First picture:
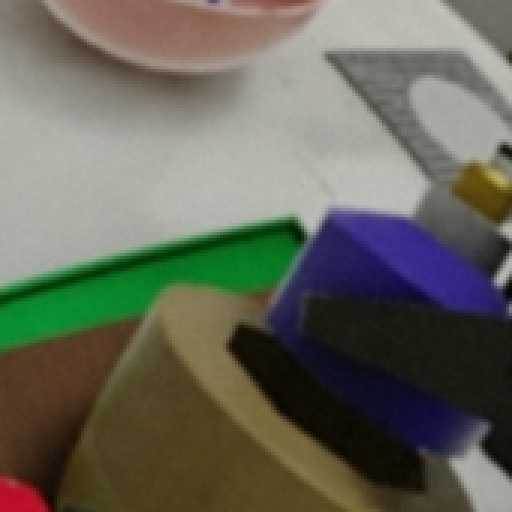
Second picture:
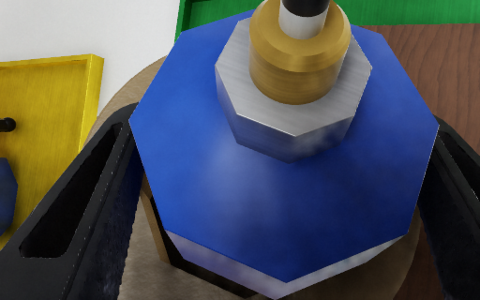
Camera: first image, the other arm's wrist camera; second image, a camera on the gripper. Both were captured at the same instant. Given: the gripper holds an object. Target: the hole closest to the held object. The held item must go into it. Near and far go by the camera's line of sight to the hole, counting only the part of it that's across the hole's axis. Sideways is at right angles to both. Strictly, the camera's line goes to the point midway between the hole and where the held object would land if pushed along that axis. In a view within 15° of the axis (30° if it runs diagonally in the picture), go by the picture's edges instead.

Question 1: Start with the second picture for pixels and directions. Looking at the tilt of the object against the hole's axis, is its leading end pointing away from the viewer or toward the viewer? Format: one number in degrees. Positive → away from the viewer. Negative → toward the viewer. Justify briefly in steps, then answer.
Leading end at [273, 175]
50 mm back along its center line: [290, 83]
If it were straight, that would be at [291, 91]
The difference has a component of 7.4 px away from the viewer
At about 4.62 px/mm, that's 7.4 / 4.62 = 1.6 mm
Its rear end leans asin(1.6 / 50) = 2° that way, so its leading end points toward the viewer
Final answer: -2
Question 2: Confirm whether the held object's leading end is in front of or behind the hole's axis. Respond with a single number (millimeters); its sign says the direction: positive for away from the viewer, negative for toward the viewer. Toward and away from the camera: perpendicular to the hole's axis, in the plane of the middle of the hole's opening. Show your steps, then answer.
The second picture: leading end at [273, 175], hole at [246, 180]
The first picture: leading end at [366, 376], hole at [331, 403]
Let g be the gap along the axis, d the offset away from the second picture's camera, and s the offset to the right in the second picture
s ≈ 7.9 mm
In the second picture it looks 1.8 mm out along the axis: 0.31 g + 0.95 d - 0.09 s = 1.8
In the first picture it looks 12.3 mm out along the axis: 0.96 g + 0.1 d + 0.28 s = 12.3
Solving: g = 10.6 mm, d = -0.8 mm
Final answer: -0.8
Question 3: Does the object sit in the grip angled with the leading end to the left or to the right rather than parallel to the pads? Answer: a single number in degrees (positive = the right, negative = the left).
1
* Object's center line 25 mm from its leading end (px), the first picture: [414, 304]
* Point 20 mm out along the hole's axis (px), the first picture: [372, 347]
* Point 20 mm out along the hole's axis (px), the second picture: [247, 158]
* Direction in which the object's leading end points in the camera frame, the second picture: [0.01, 0.40, 0.92]
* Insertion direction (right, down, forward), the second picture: [0.00, 0.37, 0.93]
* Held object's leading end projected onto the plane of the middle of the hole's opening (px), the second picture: [271, 186]
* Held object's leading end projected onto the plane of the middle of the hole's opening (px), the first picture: [345, 405]
